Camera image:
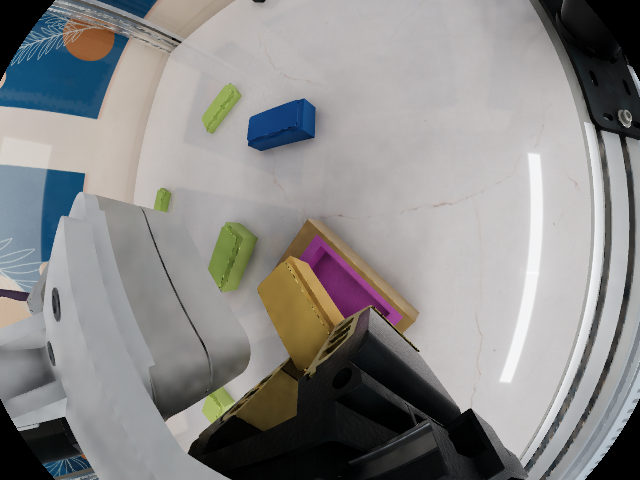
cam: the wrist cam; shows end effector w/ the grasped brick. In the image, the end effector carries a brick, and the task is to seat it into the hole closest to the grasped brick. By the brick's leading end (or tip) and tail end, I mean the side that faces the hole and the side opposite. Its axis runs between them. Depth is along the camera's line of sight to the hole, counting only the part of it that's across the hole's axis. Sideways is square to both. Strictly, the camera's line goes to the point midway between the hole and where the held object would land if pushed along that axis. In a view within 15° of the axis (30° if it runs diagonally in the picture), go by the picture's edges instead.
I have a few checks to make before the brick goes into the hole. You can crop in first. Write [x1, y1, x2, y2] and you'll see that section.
[220, 200, 440, 420]
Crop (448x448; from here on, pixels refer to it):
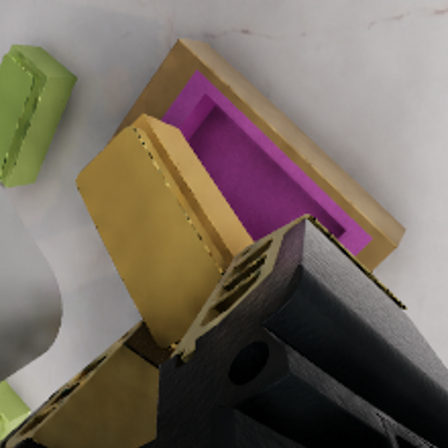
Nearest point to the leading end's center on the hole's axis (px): (202, 212)
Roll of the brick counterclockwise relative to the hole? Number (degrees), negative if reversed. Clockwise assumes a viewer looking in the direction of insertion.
-5
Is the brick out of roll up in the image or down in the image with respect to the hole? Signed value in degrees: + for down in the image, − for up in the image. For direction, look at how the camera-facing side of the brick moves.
5
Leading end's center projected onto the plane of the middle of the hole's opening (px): (231, 219)
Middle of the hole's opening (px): (241, 195)
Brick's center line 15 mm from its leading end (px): (163, 235)
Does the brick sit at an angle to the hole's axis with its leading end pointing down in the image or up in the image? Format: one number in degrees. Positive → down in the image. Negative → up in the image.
16
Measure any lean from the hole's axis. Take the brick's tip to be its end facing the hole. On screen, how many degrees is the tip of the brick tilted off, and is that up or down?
16°, down
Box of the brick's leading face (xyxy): [113, 128, 291, 354]
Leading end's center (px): (191, 238)
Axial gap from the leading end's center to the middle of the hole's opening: 0.0263 m
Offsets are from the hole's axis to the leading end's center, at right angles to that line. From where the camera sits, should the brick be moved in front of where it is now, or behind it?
in front
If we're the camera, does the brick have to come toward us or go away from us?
toward us
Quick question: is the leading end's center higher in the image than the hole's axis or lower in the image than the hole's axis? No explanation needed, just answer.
Lower
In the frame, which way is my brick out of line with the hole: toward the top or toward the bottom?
bottom
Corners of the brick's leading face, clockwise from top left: (113, 189), (178, 128), (291, 295), (206, 354)
